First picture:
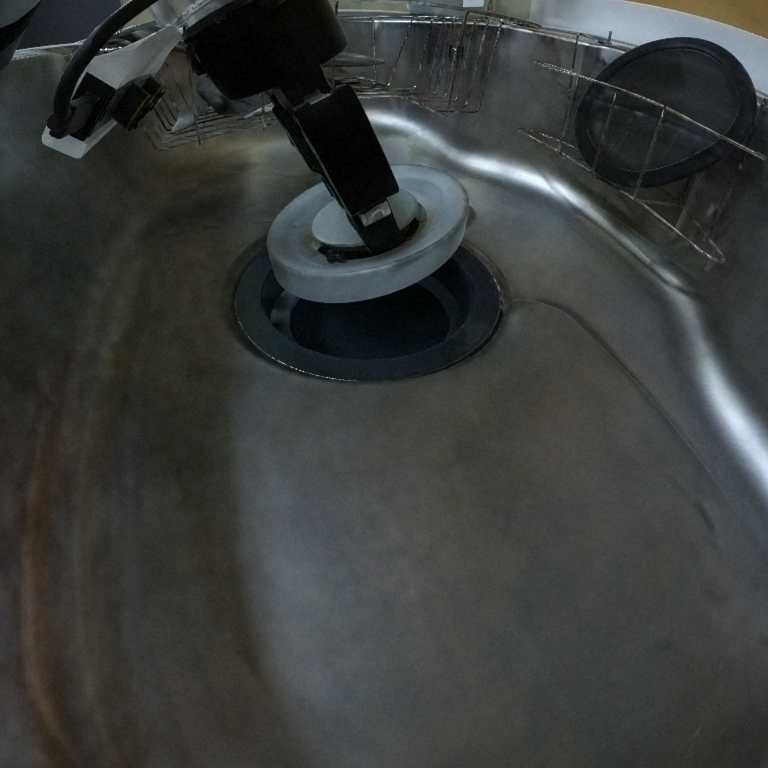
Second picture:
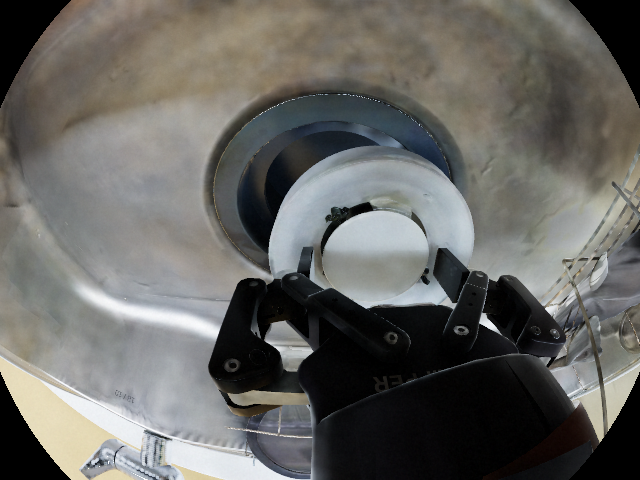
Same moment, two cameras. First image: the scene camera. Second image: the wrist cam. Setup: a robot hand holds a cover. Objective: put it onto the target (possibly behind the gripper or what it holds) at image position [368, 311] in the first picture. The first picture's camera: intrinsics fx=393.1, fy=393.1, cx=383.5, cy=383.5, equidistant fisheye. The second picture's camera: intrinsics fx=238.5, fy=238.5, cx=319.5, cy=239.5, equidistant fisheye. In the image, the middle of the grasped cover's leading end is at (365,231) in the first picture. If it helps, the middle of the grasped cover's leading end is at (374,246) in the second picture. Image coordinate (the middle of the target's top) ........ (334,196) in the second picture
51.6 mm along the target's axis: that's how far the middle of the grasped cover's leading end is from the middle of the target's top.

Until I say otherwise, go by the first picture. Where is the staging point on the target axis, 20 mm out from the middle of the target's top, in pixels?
(369,289)
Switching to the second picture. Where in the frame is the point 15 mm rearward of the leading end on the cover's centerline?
(378,258)
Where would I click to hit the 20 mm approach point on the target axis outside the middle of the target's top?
(334,211)
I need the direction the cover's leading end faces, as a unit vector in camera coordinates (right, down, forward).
[0.03, -0.50, 0.86]
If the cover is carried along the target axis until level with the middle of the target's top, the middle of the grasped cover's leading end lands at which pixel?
(366,203)
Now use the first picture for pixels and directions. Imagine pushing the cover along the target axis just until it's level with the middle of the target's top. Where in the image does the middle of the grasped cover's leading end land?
(364,288)
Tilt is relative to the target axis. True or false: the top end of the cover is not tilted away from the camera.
True
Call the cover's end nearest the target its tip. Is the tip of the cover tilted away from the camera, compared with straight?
Yes
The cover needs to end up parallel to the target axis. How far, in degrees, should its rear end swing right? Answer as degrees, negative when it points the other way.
14.5
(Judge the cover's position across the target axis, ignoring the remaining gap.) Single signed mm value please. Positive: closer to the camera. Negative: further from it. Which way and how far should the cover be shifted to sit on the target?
29
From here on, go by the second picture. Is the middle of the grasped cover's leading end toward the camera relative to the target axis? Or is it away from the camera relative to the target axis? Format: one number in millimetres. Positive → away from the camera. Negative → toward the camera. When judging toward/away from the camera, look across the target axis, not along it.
11
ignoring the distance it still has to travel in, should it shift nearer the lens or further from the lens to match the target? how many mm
nearer the lens, 11 mm
